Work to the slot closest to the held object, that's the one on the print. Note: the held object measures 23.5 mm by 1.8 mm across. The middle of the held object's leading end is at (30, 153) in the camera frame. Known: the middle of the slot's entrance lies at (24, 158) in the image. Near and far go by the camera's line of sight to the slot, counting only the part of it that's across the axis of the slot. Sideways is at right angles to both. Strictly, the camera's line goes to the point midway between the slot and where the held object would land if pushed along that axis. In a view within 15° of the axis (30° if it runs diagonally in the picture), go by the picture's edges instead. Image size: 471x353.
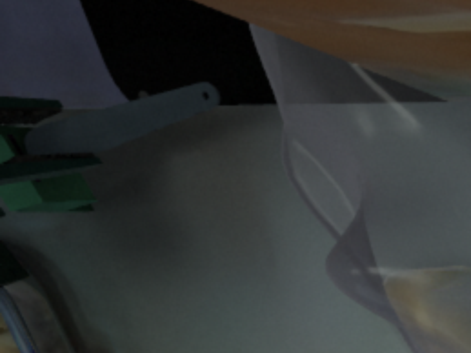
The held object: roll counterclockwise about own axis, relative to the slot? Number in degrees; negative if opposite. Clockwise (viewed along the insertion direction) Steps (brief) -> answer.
Across its leading end, its midline runs from (24, 145) to (34, 161)
Matched to the slot, that would run from (24, 145) to (35, 161)
So it's rolled about 1° clockwise
Final answer: -1
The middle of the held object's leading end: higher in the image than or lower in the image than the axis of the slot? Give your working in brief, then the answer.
Leading end at (30, 153), slot at (24, 158)
Gap along the axis ≈ 0.7 mm
Pushed straight in, it lands at (29, 153)
Its miss has a component of 3.5 px up in the image
Scale that way ≈ 2.19 px/mm
Offset = 3.5 / 2.19 = 1.6 mm
Final answer: higher
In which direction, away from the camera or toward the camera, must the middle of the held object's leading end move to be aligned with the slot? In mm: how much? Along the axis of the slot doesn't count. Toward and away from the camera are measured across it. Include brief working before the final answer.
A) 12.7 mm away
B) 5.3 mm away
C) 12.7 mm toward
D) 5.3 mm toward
Leading end at (30, 153), slot at (24, 158)
Gap along the axis ≈ 0.7 mm
Pushed straight in, it lands at (29, 153)
Its miss has a component of 7.7 px away from the camera
Scale that way ≈ 1.44 px/mm
Offset = 7.7 / 1.44 = 5.3 mm
Final answer: D
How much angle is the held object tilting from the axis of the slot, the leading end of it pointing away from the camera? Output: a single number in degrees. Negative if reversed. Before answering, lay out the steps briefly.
If it were straight, the held object would be seen about 36° from end-on
It's seen about 37° from end-on
Its back end leans 37 - 36 = 1° away from the camera, so its leading end points toward the camera
Final answer: -1
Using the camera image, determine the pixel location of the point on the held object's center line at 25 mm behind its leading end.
(55, 145)
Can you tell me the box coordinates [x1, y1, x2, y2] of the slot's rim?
[9, 138, 38, 178]
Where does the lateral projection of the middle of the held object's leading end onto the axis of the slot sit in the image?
(25, 158)
